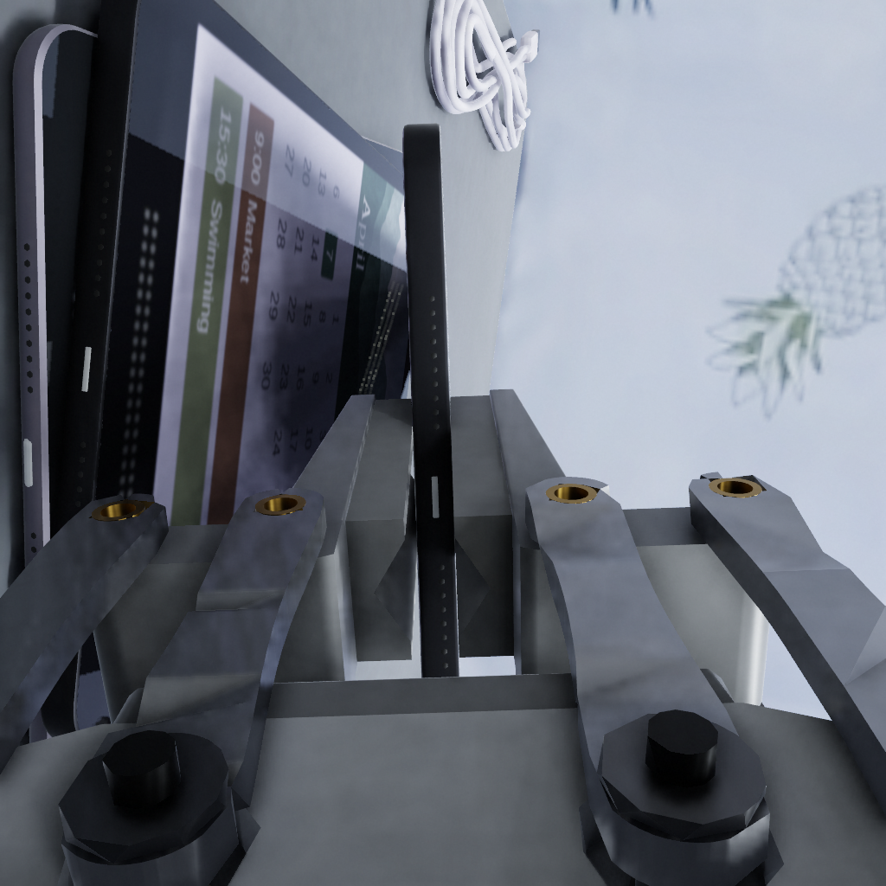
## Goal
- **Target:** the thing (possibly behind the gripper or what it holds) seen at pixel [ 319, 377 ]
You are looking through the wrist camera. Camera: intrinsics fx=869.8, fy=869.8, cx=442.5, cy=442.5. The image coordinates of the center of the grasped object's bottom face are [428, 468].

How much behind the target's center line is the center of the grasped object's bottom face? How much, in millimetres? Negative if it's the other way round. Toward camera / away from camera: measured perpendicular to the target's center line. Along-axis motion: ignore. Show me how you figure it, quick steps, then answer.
Leading end at [428, 468], target at [319, 377]
Gap along the axis ≈ 28.8 mm
Pushed straight on, it lands at [332, 453]
Its miss has a component of 23.5 px away from the viewer
Scale that way ≈ 1.22 px/mm
Offset = 23.5 / 1.22 = 19.3 mm
=> 19.3

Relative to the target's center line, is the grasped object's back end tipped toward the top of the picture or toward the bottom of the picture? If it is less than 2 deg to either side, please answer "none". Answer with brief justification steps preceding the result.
Leading end at [428, 468]
10 mm back along its center line: [464, 467]
If it were straight, that would be at [463, 473]
The difference has a component of 6.3 px toward the top of the picture
At about 3.58 px/mm, that's 6.3 / 3.58 = 1.8 mm
Its back end leans asin(1.8 / 10) = 10° that way, so its leading end points toward the bottom of the picture
=> Up

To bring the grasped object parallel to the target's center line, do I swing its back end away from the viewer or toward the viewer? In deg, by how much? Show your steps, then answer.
Leading end at [428, 468]
10 mm back along its center line: [464, 467]
If it were straight, that would be at [463, 473]
The difference has a component of 1.2 px away from the viewer
At about 0.63 px/mm, that's 1.2 / 0.63 = 1.9 mm
Its back end leans asin(1.9 / 10) = 11° that way, so its leading end points toward the viewer
=> Toward, 11 deg

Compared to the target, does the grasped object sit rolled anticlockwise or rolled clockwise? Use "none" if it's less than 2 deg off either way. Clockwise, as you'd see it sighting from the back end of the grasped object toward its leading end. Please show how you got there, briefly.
Across its leading end, its midline runs from [420, 230] to [437, 703]
Matched to the target, that would run from [419, 228] to [437, 699]
So it's rolled about 3° clockwise
=> Clockwise

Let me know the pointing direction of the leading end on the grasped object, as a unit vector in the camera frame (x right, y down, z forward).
[-1.00, 0.04, 0.01]
